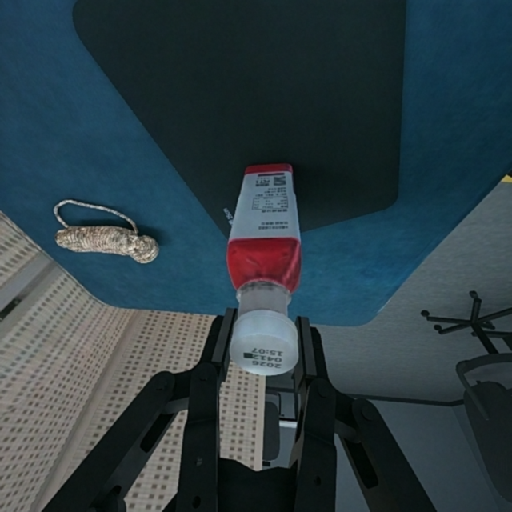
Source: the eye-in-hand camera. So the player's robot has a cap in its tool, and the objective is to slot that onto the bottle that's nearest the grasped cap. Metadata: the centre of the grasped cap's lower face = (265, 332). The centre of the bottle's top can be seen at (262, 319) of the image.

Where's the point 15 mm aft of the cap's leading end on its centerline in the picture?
(263, 354)
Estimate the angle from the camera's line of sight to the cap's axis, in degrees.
53°
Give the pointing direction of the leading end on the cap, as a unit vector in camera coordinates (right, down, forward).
[0.10, -0.53, 0.84]
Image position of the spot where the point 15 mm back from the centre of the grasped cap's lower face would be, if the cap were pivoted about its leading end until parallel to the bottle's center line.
(263, 357)
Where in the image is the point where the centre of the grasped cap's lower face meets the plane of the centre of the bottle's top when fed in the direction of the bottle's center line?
(265, 318)
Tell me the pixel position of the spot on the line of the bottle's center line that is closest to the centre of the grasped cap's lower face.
(261, 333)
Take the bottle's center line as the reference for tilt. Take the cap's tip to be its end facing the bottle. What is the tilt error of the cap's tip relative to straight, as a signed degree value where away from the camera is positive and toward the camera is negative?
+15°
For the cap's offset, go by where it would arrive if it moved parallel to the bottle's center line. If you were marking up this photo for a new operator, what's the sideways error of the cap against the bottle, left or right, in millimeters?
Right, 2.1 mm
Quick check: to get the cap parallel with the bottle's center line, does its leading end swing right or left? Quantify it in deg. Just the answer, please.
left, 1°
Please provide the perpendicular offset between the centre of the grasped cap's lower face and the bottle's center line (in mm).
3.3 mm
